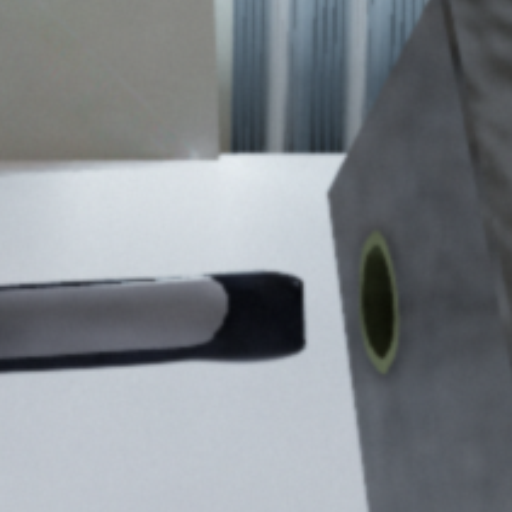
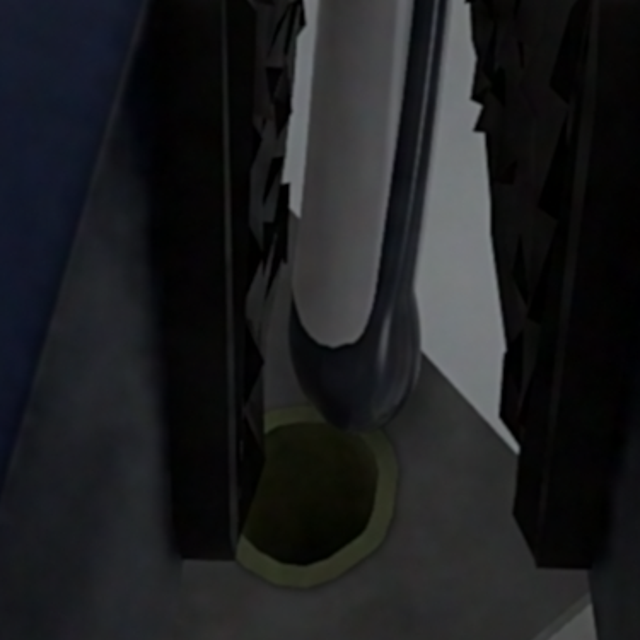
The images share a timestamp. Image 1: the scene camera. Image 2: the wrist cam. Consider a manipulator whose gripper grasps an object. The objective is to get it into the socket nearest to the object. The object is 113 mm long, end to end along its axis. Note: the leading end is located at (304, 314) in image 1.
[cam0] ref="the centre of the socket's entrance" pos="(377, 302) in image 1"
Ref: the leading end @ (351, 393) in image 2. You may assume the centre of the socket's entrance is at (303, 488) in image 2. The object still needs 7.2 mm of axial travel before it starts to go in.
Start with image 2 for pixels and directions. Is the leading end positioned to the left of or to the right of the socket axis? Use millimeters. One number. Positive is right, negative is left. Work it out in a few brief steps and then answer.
Leading end at (351, 393), socket at (303, 488)
Gap along the axis ≈ 7.2 mm
Pushed straight in, it lands at (366, 452)
Its miss has a component of 70.3 px right
Scale that way ≈ 12.67 px/mm
Offset = 70.3 / 12.67 = 5.5 mm
So: 5.5

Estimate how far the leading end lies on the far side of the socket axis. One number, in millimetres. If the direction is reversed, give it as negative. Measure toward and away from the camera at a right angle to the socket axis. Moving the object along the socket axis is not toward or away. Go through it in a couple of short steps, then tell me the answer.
Image 2: leading end at (351, 393), socket at (303, 488)
Image 1: leading end at (304, 314), socket at (377, 302)
Let g be the gap along the axis, d the offset away from image 2's camera, and s the offset to the right in image 2
s ≈ 5.6 mm
In image 2 it looks 5.1 mm out along the axis: 0.6 g + 0.8 d - 0.03 s = 5.1
In image 1 it looks 8.5 mm out along the axis: 0.96 g + 0.29 s = 8.5
Solving: g = 7.2 mm, d = 1.2 mm
So: 1.2

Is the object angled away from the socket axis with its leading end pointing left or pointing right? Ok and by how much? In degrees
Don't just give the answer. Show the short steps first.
Leading end at (351, 393)
30 mm back along its center line: (369, 79)
If it were straight, that would be at (276, 100)
The difference has a component of 95.3 px right
At about 14.56 px/mm, that's 95.3 / 14.56 = 6.5 mm
Its back end leans asin(6.5 / 30) = 13° that way, so its leading end points left
So: left, 13 deg
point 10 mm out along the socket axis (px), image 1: (290, 304)
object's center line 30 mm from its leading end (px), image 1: (47, 323)
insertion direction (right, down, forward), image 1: [0.98, -0.01, 0.20]
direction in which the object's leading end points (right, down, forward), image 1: [1.00, -0.04, -0.02]
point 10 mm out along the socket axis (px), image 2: (278, 404)
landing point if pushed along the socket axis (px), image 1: (363, 312)

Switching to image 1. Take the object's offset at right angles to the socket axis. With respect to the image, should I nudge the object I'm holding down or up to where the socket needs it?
up
